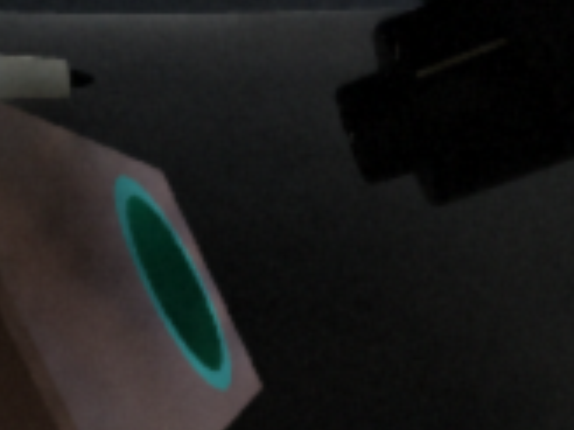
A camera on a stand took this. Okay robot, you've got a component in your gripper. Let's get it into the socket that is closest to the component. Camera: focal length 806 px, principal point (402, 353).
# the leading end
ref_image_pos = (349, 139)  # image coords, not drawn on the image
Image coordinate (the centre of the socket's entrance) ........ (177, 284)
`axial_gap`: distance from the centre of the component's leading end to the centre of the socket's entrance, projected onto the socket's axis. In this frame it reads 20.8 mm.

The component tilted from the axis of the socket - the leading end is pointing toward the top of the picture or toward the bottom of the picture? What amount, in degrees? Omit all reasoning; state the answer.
Up, 4 degrees
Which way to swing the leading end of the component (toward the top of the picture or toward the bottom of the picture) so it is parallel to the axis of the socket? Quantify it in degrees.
Down, 4 degrees
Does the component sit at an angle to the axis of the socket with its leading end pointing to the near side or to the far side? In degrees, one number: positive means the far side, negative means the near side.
-1
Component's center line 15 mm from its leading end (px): (498, 86)
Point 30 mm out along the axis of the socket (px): (462, 157)
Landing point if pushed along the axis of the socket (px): (149, 228)
